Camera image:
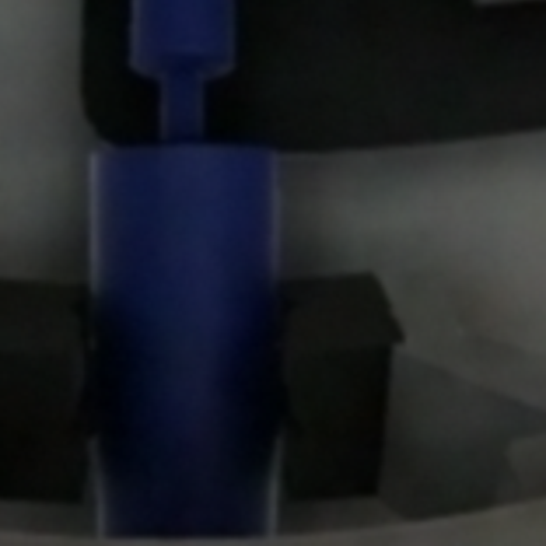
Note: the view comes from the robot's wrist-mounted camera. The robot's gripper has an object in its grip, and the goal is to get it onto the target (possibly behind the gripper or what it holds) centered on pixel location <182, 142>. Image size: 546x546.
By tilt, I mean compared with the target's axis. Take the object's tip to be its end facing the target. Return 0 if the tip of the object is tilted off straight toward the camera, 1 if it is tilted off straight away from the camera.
0
